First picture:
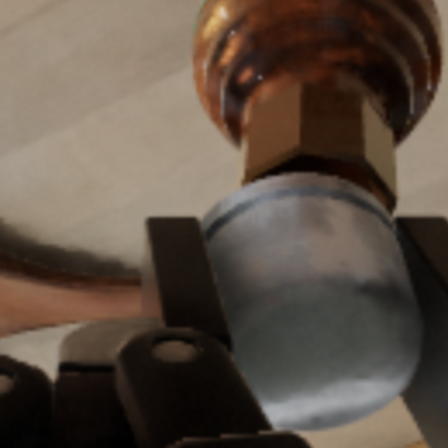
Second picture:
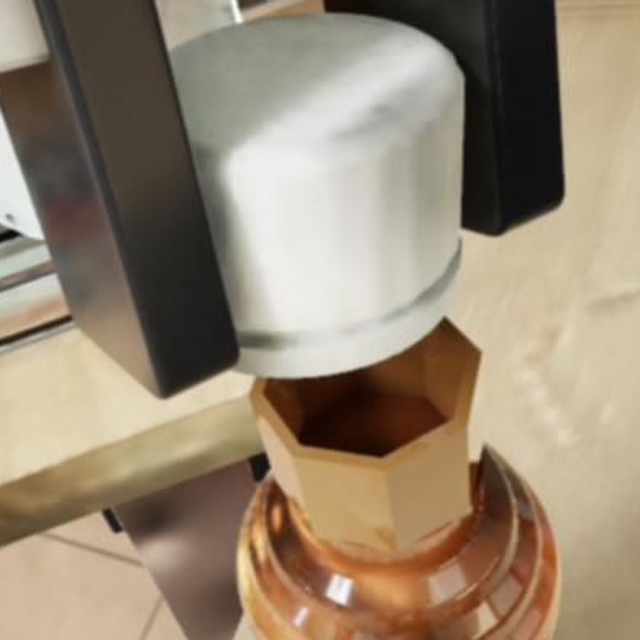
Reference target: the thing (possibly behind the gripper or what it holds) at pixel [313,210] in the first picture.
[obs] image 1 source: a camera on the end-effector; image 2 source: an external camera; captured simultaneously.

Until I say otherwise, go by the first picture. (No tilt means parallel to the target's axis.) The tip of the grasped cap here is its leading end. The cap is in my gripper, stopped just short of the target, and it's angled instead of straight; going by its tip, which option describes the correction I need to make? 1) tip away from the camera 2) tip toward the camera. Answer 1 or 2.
2
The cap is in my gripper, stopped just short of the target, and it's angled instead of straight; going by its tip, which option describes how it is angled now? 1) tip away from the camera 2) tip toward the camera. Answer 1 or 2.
1
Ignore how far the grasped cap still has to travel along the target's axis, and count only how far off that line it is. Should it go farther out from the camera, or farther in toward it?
Farther out from the camera, 3.6 mm.
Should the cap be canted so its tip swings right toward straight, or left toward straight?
Right
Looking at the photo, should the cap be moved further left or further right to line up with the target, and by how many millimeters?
Further right, 3.2 mm
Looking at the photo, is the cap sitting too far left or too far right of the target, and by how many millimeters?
Too far left, 3.2 mm
